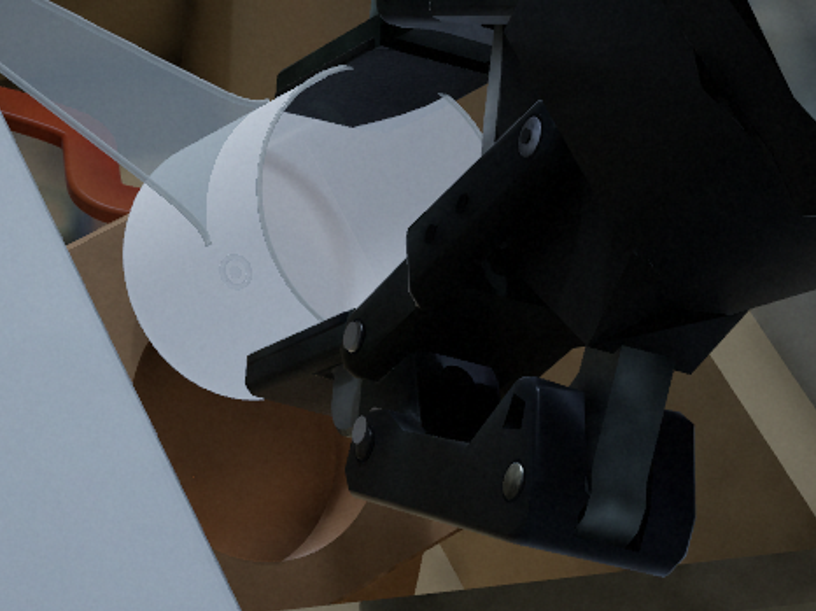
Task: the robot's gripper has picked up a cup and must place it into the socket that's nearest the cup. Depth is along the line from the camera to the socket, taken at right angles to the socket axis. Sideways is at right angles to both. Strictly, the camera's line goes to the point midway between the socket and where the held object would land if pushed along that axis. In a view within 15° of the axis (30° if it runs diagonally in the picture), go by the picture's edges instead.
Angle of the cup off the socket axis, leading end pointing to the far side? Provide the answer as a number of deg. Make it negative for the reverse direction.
-3
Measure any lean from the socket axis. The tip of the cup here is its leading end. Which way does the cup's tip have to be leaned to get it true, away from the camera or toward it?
Away
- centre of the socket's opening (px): (257, 423)
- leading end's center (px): (233, 272)
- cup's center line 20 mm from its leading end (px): (294, 246)
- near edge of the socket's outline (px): (145, 477)
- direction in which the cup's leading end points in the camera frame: [-0.52, 0.18, 0.83]
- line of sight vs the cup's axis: 33°
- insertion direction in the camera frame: [-0.47, 0.19, 0.86]
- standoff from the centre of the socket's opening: 3.9 mm
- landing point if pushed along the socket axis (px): (223, 277)
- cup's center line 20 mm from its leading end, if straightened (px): (287, 245)
